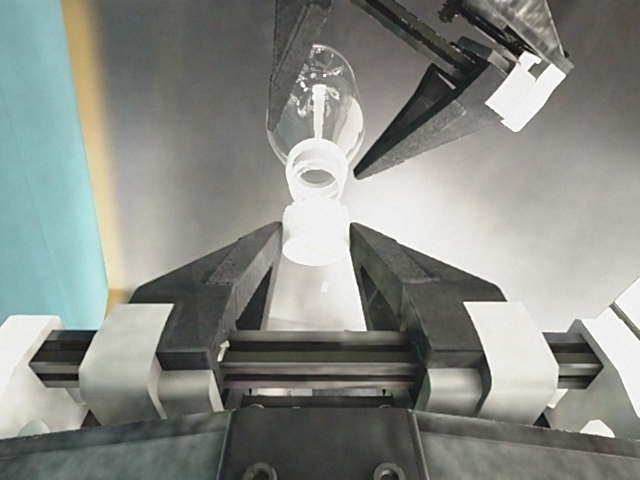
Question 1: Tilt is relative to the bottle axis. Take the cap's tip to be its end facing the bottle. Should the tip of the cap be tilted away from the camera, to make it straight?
Yes
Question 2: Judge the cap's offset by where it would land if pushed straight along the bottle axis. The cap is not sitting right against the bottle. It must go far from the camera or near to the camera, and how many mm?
Near to the camera, by 8 mm.
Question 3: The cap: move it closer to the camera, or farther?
Closer
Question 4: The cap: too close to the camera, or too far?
Too far
